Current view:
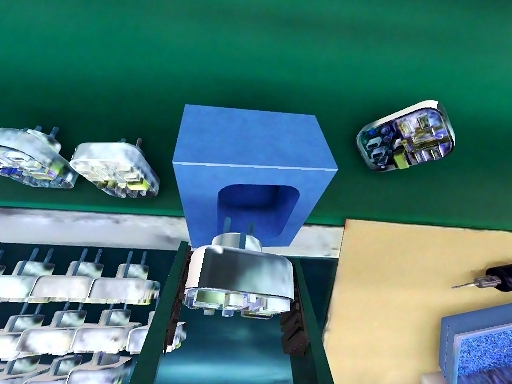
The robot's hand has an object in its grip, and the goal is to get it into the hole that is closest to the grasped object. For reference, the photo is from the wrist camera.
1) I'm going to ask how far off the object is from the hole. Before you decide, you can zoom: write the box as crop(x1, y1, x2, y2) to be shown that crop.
crop(130, 144, 370, 384)
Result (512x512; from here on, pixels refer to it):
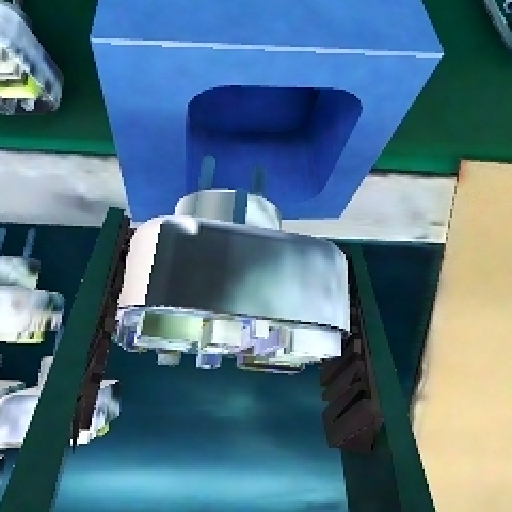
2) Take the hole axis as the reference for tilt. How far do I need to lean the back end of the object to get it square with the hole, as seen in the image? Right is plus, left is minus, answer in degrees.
8°
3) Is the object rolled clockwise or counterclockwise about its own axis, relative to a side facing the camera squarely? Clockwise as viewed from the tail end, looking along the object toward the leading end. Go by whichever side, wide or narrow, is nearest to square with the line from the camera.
clockwise
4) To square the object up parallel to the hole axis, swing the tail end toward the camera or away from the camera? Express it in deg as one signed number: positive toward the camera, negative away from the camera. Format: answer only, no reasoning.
+2
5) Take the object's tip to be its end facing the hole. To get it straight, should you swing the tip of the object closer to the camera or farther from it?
farther
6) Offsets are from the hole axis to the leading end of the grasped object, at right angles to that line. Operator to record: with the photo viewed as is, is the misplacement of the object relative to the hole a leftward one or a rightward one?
Leftward
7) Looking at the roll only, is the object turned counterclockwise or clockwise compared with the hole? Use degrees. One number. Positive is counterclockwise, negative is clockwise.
-9
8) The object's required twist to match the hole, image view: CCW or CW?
CCW
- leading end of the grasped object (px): (234, 160)
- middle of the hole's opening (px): (264, 156)
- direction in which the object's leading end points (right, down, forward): [0.06, -0.81, 0.58]
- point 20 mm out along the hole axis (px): (269, 206)
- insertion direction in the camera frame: [-0.08, -0.79, 0.61]
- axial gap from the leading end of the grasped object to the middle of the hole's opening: 1.7 mm
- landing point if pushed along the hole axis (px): (234, 156)
